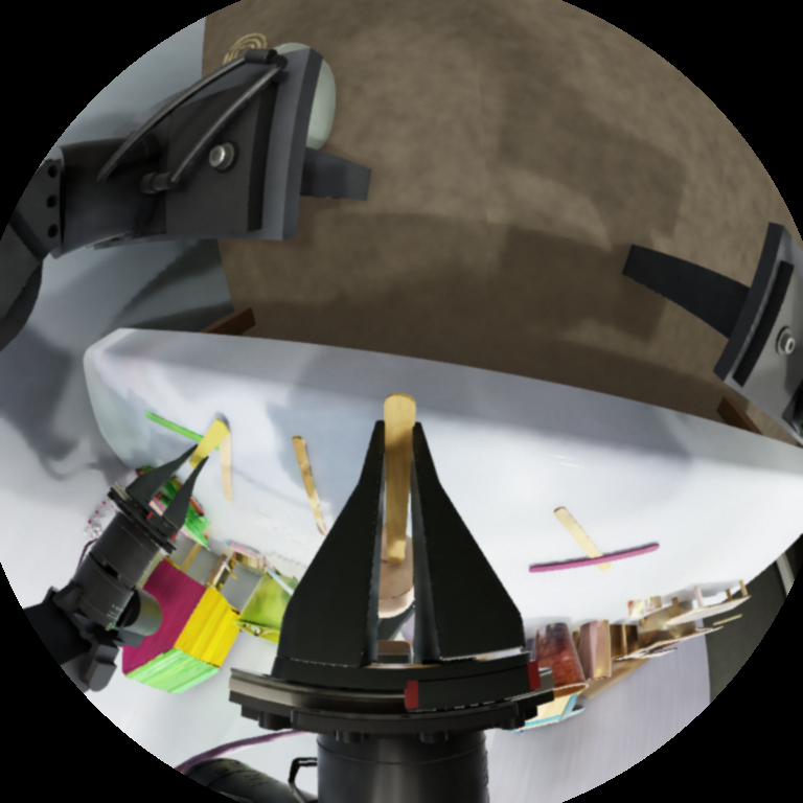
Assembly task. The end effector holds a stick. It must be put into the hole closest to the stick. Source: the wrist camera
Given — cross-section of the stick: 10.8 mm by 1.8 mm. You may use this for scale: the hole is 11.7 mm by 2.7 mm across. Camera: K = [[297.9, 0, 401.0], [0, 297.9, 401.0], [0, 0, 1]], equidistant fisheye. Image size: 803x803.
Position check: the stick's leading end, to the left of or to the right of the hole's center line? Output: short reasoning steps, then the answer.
Leading end at [395, 563], hole at [382, 561]
Gap along the axis ≈ 2.0 mm
Pushed straight in, it lands at [395, 564]
Its miss has a component of 12.6 px to the right
Scale that way ≈ 1.46 px/mm
Offset = 12.6 / 1.46 = 8.6 mm
=> right
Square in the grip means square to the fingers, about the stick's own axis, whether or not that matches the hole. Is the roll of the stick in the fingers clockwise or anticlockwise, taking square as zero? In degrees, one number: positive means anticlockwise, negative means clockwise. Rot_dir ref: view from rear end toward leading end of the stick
-11
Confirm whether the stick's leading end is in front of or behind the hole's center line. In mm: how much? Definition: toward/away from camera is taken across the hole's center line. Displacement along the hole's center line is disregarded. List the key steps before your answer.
Leading end at [395, 563], hole at [382, 561]
Gap along the axis ≈ 2.0 mm
Pushed straight in, it lands at [395, 564]
Its miss has a component of 3.0 px toward the viewer
Scale that way ≈ 1.28 px/mm
Offset = 3.0 / 1.28 = 2.3 mm
=> 2.3 mm in front
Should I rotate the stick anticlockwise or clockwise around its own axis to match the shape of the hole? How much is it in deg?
5° clockwise
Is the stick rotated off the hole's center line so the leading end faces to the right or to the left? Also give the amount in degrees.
1° right
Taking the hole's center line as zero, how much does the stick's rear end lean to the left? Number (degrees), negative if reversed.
1
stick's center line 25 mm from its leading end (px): [395, 548]
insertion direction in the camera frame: [-0.05, 0.81, 0.59]
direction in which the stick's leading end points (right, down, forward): [-0.03, 0.81, 0.59]
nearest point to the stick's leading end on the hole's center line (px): [382, 560]
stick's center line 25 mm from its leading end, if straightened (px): [396, 548]
